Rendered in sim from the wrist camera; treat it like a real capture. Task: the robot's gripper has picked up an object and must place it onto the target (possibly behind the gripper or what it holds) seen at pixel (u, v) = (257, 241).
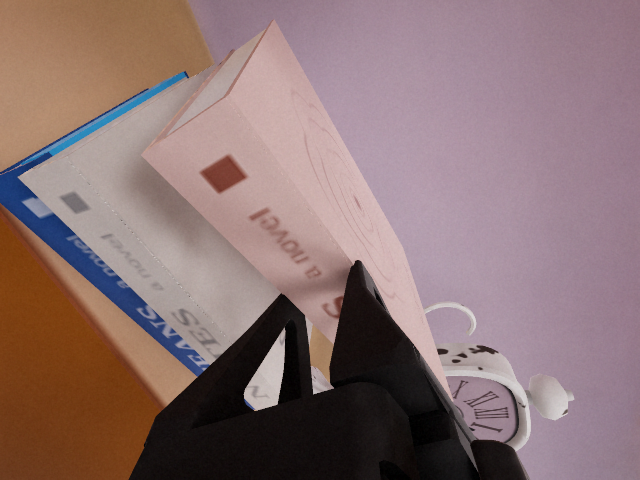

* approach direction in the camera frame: [-0.93, 0.21, 0.31]
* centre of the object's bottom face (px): (319, 236)
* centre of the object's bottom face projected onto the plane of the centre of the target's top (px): (252, 252)
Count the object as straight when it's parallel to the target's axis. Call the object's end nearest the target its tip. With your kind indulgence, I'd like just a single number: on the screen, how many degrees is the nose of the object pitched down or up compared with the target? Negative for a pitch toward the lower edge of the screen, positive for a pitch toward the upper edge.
-11°
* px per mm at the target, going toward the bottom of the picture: 1.3
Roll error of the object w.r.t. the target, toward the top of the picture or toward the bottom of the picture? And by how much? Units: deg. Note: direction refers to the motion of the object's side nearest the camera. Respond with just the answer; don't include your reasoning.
down, 4 degrees
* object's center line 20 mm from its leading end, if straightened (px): (346, 230)
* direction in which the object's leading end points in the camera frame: [-0.86, 0.40, 0.31]
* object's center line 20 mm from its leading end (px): (345, 225)
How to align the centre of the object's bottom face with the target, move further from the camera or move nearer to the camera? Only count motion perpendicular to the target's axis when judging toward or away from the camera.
further
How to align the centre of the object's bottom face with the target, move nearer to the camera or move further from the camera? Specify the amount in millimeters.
further, 11.7 mm
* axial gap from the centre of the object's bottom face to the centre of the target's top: 55.0 mm
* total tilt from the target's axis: 11 degrees
